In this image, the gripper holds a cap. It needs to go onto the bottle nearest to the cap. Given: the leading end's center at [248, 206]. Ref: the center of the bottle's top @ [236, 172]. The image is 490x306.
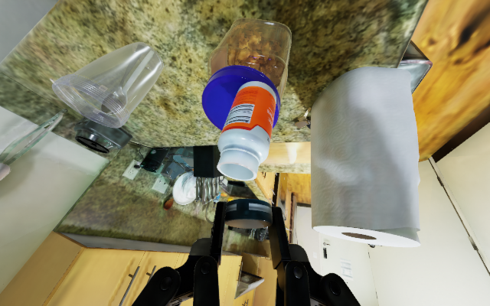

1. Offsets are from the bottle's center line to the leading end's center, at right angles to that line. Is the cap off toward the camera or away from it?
away

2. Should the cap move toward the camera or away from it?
toward

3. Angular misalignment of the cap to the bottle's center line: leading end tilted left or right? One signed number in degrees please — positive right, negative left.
-10

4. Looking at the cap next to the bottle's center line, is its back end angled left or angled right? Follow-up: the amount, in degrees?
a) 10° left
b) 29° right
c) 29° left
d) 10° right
d

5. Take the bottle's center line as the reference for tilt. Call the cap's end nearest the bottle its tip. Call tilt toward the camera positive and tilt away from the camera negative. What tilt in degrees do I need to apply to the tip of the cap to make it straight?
+6°

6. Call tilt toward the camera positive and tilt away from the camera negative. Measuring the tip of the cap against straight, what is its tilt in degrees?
-6°
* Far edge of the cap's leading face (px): [246, 212]
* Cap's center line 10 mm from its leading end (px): [248, 219]
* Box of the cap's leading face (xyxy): [225, 198, 271, 212]
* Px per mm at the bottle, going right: 1.1
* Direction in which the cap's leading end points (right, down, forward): [0.03, -0.80, 0.60]
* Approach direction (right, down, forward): [0.22, -0.83, 0.52]
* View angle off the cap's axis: 73°
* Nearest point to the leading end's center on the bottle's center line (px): [229, 199]
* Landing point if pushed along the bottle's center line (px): [253, 179]
